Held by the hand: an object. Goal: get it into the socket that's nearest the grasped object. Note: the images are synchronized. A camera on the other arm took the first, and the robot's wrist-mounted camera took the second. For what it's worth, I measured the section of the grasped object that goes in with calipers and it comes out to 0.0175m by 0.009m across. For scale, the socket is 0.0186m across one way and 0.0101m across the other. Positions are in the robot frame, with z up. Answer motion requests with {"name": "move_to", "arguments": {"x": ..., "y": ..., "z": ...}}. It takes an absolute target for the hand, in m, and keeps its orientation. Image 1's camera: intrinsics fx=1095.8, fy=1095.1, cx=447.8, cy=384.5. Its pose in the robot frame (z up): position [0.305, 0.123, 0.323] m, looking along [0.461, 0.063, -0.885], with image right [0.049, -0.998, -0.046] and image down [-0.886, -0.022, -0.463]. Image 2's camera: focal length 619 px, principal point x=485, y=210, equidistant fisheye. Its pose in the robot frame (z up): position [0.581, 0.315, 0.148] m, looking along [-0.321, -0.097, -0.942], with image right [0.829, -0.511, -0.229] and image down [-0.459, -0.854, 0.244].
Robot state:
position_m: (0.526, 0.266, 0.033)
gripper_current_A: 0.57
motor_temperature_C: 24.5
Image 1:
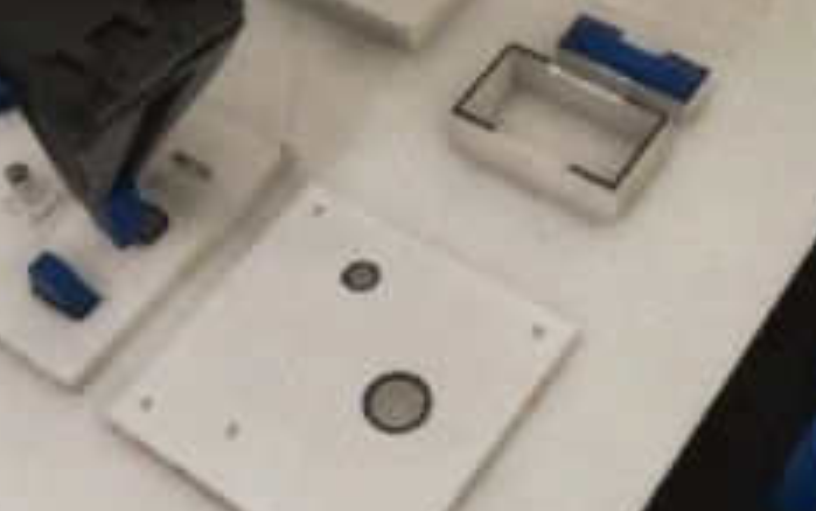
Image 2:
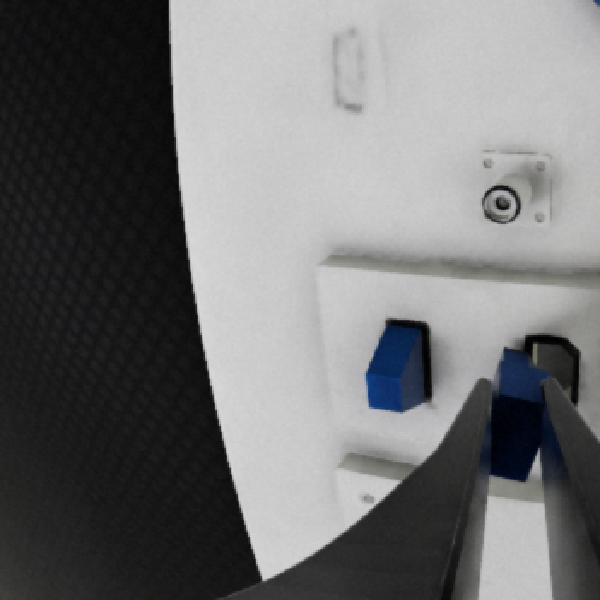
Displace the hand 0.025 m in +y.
{"name": "move_to", "arguments": {"x": 0.526, "y": 0.291, "z": 0.033}}
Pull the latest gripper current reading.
0.57 A
